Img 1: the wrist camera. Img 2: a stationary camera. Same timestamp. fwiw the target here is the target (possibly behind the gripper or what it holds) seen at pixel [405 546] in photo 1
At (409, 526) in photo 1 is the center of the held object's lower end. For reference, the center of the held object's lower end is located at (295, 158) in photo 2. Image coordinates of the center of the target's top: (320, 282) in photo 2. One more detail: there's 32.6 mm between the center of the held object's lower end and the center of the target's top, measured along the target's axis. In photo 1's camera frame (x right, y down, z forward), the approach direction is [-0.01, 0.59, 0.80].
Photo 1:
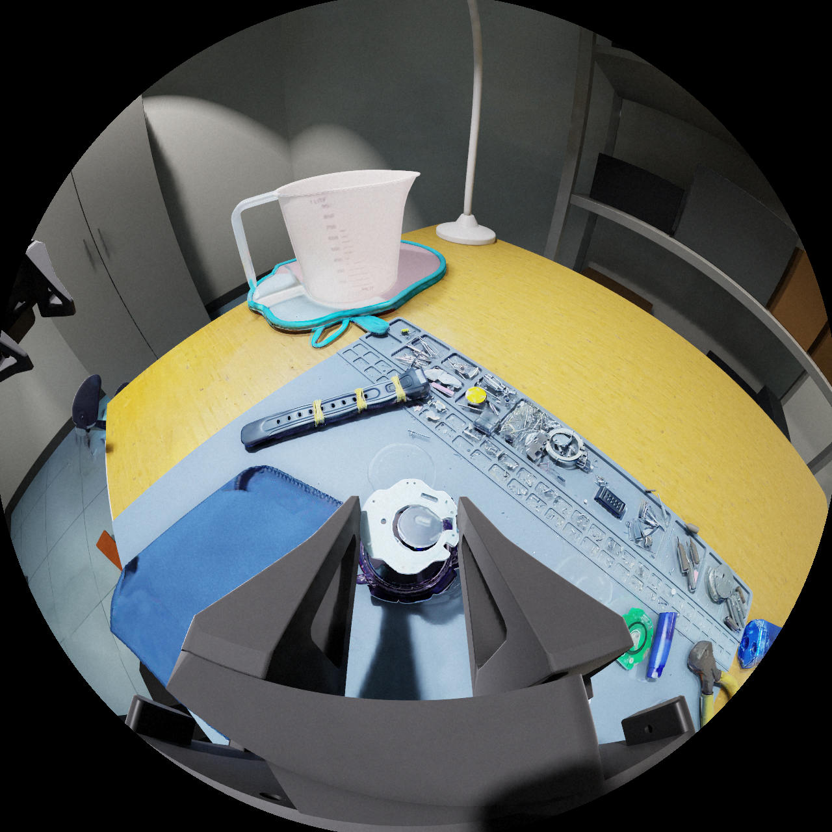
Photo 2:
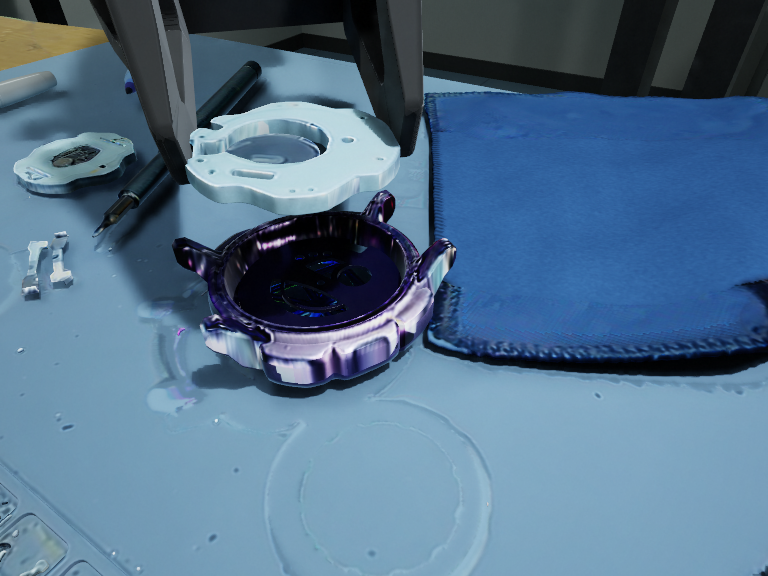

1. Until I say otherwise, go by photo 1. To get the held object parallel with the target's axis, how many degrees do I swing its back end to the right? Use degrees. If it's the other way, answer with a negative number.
1

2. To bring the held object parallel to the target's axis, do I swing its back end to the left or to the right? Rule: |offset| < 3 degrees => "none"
none

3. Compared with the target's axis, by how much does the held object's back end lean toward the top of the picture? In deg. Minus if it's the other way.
2

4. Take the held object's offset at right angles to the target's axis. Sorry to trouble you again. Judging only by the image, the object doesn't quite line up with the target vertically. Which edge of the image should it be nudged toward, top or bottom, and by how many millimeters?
Bottom, 2 mm

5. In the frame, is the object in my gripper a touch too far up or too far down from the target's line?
up

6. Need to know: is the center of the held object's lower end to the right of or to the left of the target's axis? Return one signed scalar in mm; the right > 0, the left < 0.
2

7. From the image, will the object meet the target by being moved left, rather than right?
Yes
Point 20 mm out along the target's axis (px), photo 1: (404, 538)
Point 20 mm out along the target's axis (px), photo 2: (312, 208)
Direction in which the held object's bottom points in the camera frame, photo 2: [-0.03, 0.75, 0.66]
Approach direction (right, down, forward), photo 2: [0.01, 0.77, 0.64]
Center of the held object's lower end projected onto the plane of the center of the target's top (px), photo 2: (312, 289)
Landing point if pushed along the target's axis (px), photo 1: (410, 542)

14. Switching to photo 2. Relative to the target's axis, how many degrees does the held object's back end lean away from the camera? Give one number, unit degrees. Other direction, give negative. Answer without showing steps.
-2

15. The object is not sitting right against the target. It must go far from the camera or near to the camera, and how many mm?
Far from the camera, by 2 mm.

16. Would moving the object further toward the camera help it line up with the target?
No
